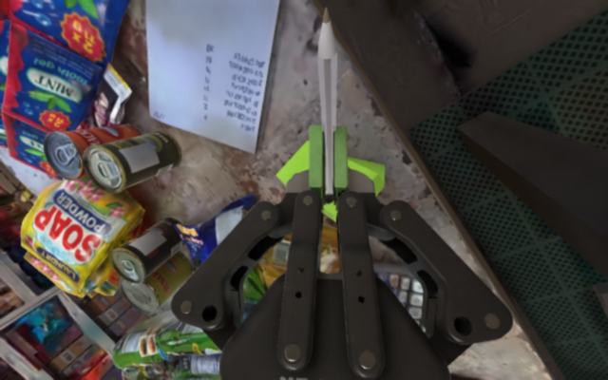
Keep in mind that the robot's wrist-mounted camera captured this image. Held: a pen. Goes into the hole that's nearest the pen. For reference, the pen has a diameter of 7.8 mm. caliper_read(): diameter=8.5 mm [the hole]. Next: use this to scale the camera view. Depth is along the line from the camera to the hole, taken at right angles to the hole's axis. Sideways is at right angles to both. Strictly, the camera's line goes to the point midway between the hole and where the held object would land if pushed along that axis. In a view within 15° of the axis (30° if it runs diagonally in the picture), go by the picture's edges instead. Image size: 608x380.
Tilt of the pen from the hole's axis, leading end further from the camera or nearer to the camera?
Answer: Further
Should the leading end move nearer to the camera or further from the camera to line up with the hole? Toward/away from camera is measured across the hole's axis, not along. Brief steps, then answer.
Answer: Leading end at (330, 190), hole at (329, 198)
Gap along the axis ≈ 1.3 mm
Pushed straight in, it lands at (331, 191)
Its miss has a component of 4.4 px further from the camera
Scale that way ≈ 0.98 px/mm
Offset = 4.4 / 0.98 = 4.5 mm
Answer: Nearer
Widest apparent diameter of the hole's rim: 11 px
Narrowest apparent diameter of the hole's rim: 8 px
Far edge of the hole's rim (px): (326, 194)
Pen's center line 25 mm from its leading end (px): (330, 177)
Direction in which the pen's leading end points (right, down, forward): [0.11, 0.40, 0.91]
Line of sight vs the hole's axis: 37 deg
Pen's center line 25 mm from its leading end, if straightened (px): (318, 173)
